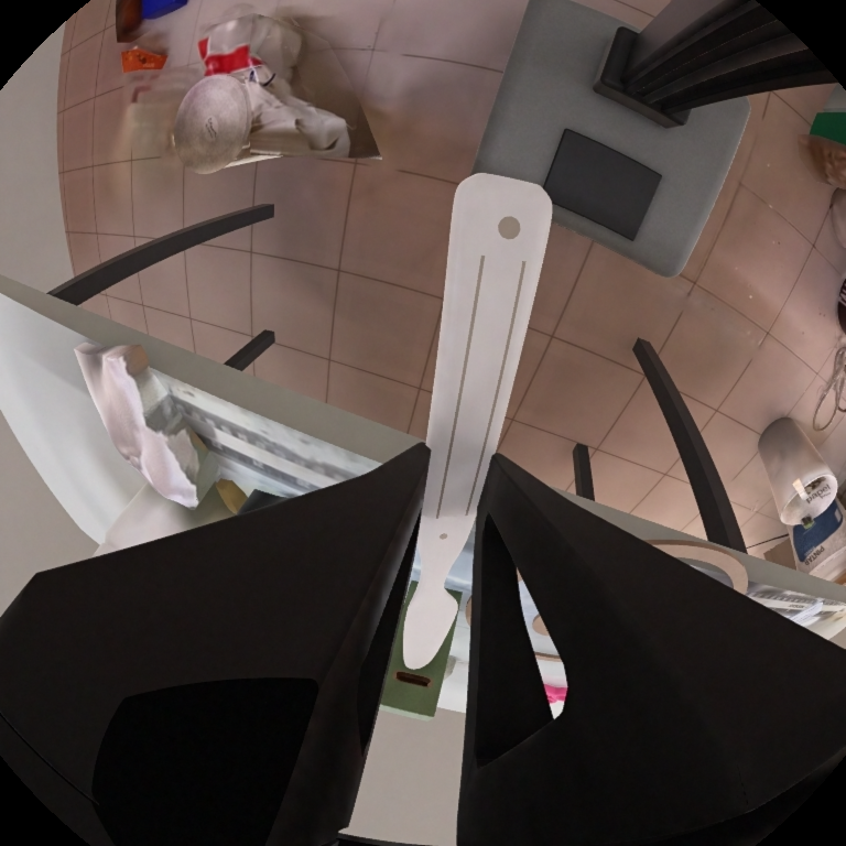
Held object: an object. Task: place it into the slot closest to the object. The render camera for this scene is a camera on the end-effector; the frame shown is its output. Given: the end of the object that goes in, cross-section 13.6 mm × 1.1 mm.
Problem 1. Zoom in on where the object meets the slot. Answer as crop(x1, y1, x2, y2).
crop(350, 590, 470, 710)
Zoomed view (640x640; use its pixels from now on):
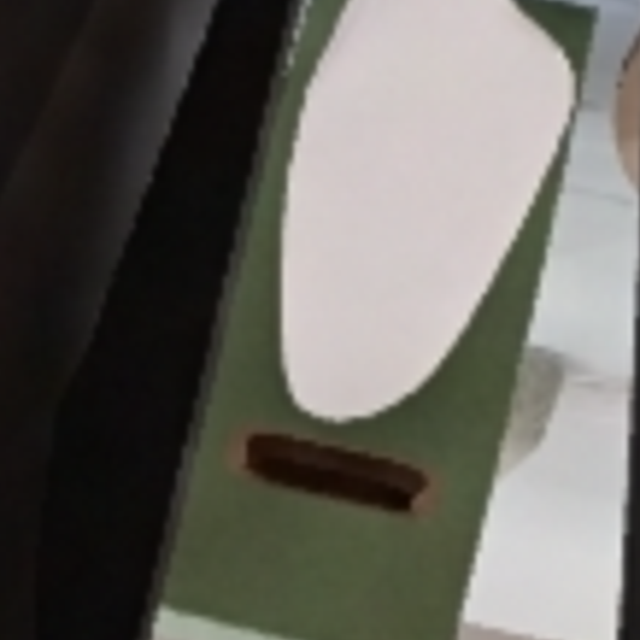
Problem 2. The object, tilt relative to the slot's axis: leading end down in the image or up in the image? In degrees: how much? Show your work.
Leading end at [351, 413]
50 mm back along its center line: [410, 206]
If it were straight, that would be at [404, 276]
The difference has a component of 71.8 px up in the image
At about 12.68 px/mm, that's 71.8 / 12.68 = 5.7 mm
Its back end leans asin(5.7 / 50) = 7° that way, so its leading end points down in the image
=> down, 7°
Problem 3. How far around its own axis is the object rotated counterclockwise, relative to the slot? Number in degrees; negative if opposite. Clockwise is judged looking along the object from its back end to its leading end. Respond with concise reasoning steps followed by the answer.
Across its leading end, its midline runs from [317, 418] to [385, 407]
Matched to the slot, that would run from [318, 405] to [385, 421]
So it's rolled about 25° counterclockwise
=> 25
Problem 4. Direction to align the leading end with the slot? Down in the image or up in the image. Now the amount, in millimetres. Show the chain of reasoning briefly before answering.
Leading end at [351, 413], slot at [334, 472]
Gap along the axis ≈ 10.1 mm
Pushed straight in, it lands at [344, 432]
Its miss has a component of 39.3 px up in the image
Scale that way ≈ 9.43 px/mm
Offset = 39.3 / 9.43 = 4.2 mm
=> down, 4.2 mm
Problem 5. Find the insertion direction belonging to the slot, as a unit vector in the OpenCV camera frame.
[-0.09, 0.76, 0.64]
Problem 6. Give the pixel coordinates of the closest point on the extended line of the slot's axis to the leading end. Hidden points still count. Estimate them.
[341, 454]
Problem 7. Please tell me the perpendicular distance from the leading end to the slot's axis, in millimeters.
4.3 mm
